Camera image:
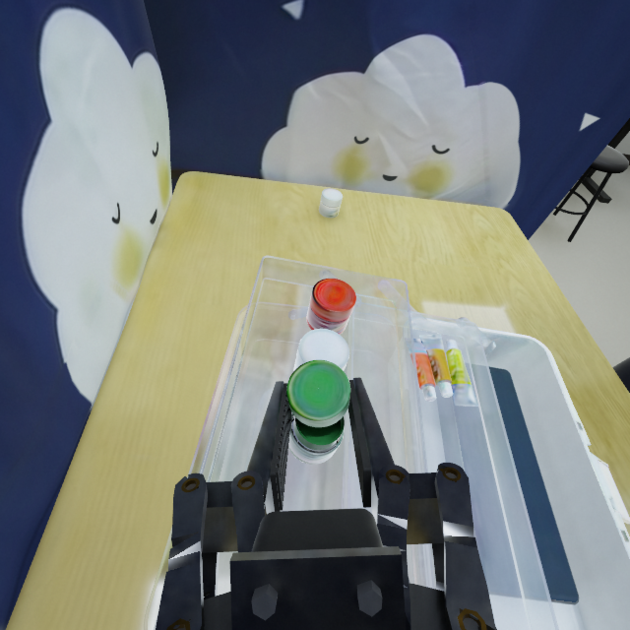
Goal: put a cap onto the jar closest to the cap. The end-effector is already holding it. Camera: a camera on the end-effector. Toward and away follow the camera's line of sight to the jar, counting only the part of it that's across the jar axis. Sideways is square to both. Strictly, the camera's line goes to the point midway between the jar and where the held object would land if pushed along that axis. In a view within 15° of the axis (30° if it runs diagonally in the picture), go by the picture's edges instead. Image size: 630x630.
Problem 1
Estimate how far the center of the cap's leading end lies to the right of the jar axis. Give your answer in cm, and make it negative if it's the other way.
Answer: -0.5

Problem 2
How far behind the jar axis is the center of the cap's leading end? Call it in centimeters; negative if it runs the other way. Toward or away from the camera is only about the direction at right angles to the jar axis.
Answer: +0.6

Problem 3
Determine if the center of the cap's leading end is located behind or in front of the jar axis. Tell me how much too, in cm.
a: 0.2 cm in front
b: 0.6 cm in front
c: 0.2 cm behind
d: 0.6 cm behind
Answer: d

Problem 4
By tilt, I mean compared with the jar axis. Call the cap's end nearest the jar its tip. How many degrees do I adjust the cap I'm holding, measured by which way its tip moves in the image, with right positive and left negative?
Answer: -9°

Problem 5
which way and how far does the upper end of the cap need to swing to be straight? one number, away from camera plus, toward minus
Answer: +9°

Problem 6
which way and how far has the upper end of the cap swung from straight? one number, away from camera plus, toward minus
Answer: -9°
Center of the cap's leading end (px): x=319, y=396
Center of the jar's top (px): x=320, y=419
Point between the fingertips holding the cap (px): x=319, y=397
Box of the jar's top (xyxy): [295, 396, 343, 445]
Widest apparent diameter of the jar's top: 50 px
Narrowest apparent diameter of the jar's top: 47 px
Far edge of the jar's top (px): x=328, y=398
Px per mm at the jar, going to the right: 1.8
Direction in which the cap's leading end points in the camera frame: [0.05, 0.55, 0.83]
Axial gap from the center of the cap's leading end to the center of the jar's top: 1.4 cm
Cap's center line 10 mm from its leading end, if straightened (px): x=322, y=388
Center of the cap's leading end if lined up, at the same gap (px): x=324, y=410
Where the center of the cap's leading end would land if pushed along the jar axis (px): x=315, y=406
